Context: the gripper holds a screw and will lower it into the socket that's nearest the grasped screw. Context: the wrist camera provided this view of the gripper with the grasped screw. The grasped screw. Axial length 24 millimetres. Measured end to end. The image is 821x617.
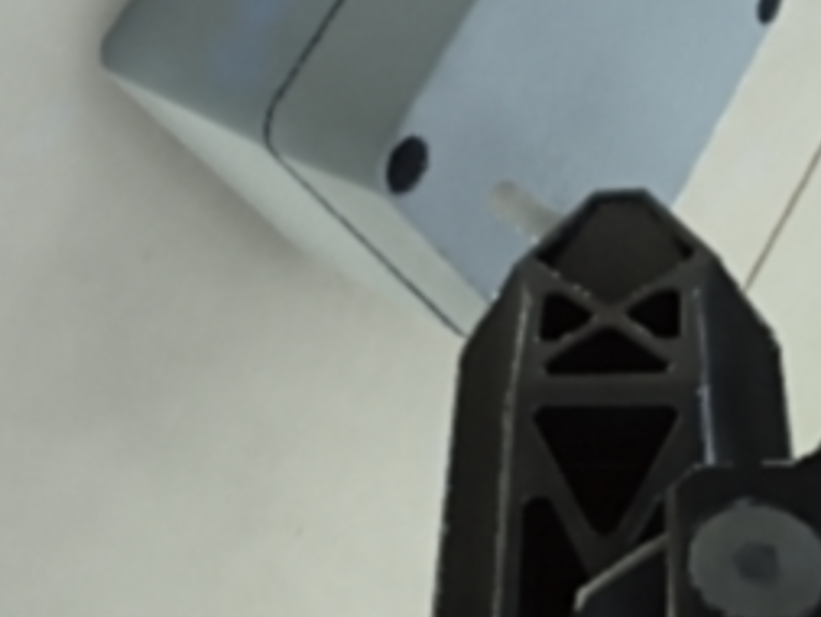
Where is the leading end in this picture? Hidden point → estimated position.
[498, 194]

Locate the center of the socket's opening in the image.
[408, 165]

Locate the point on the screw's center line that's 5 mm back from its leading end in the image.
[526, 213]

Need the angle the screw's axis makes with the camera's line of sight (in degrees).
50 degrees

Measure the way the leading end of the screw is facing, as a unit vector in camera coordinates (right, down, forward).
[-0.54, -0.31, 0.78]

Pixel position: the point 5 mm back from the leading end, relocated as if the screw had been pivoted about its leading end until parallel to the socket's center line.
[532, 209]

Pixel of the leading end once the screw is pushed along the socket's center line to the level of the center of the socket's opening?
[369, 140]

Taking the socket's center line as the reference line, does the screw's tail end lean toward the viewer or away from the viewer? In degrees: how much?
toward, 8 degrees

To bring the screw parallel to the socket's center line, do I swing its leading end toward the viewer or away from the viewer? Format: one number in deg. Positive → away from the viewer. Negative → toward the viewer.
-8

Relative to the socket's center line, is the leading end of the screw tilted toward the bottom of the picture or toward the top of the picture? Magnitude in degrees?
up, 8 degrees

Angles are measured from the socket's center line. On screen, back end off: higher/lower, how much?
Lower, 8°

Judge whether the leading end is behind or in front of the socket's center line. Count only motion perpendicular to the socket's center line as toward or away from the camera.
in front
